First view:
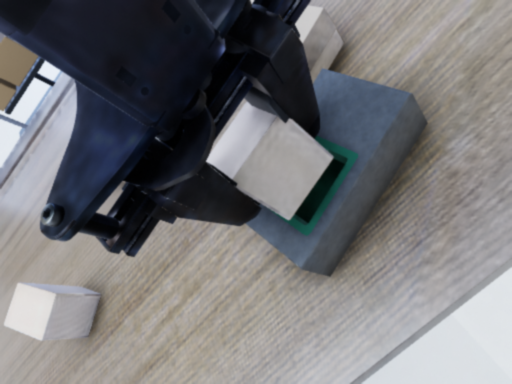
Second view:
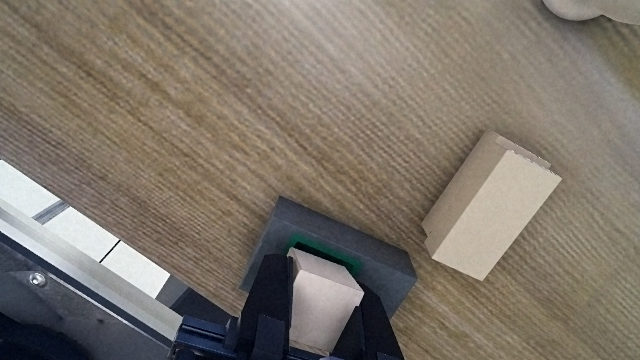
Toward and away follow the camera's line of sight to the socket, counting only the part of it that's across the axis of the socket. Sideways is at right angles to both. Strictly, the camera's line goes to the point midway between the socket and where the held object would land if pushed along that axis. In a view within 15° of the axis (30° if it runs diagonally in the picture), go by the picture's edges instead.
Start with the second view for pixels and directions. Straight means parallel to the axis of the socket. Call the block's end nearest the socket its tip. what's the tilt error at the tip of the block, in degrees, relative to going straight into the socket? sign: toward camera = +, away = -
-14°
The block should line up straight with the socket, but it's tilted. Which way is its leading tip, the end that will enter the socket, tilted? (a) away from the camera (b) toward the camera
a
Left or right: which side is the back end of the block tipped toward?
Right
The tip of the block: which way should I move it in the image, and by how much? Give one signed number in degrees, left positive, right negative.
-12°
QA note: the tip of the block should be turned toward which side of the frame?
Right
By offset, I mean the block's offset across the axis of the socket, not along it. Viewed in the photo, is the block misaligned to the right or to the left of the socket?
Left
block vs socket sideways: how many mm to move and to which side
3 mm, right
